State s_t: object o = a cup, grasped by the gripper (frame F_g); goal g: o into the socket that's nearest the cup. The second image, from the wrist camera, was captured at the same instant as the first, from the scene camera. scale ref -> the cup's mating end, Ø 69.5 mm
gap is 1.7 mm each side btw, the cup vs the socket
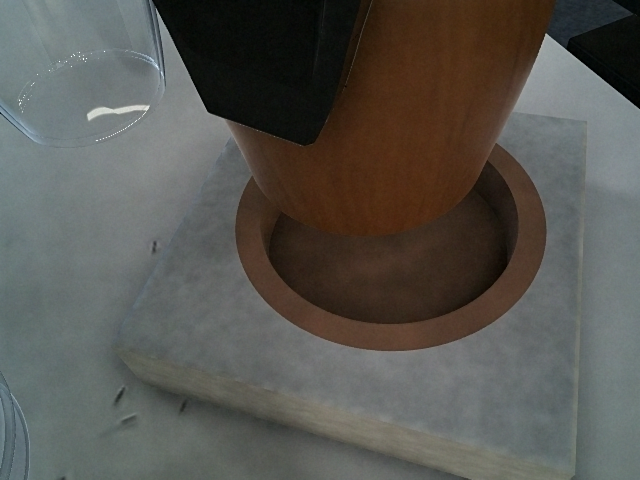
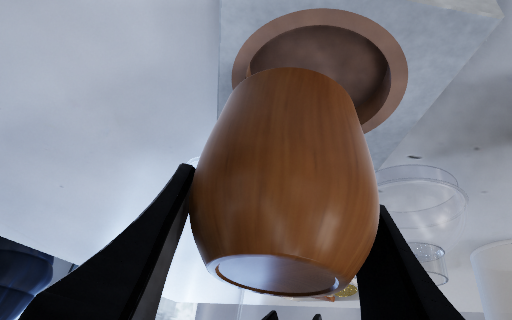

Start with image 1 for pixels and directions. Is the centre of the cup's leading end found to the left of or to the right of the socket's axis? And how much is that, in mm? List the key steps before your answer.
Leading end at [364, 143], socket at [386, 210]
Gap along the axis ≈ 14.5 mm
Pushed straight in, it lands at [365, 179]
Its miss has a component of 20.3 px left
Scale that way ≈ 3.42 px/mm
Offset = 20.3 / 3.42 = 5.9 mm
=> 5.9 mm left
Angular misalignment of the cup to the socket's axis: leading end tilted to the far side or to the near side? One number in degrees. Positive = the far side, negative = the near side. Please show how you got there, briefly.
If it were straight, the cup would be seen about 47° from end-on
It's seen about 45° from end-on
Its rear end leans 47 - 45 = 2° to the near side, so its leading end points to the far side
=> 2
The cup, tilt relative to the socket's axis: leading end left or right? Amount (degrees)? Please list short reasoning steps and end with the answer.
Leading end at [364, 143]
30 mm back along its center line: [364, 51]
If it were straight, that would be at [362, 49]
The difference has a component of 1.9 px right
At about 4.26 px/mm, that's 1.9 / 4.26 = 0.4 mm
Its rear end leans asin(0.4 / 30) = 1° that way, so its leading end points left
=> 1° left
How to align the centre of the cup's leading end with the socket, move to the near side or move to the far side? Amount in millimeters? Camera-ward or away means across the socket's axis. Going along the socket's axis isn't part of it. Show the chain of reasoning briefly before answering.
Image 1: leading end at [364, 143], socket at [386, 210]
Image 2: leading end at [288, 119], socket at [314, 91]
Let g be the gap along the axis, d the offset away from image 1's camera, and s the offset to the right in image 1
s ≈ -6.0 mm
In image 1 it looks 18.6 mm out along the axis: 0.64 g + 0.77 d + 0.02 s = 18.6
In image 2 it looks -12.3 mm across the axis (right is positive): -1.0 d - 0.01 s = -12.3
Solving: g = 14.4 mm, d = 12.4 mm
=> 12.4 mm to the near side
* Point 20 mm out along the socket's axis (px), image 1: [387, 160]
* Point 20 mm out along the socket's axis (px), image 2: [313, 119]
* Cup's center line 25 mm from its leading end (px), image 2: [285, 157]
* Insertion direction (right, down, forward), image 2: [0.15, -0.81, 0.57]
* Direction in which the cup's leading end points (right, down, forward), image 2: [0.12, -0.80, 0.59]
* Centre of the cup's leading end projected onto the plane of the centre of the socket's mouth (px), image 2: [291, 99]
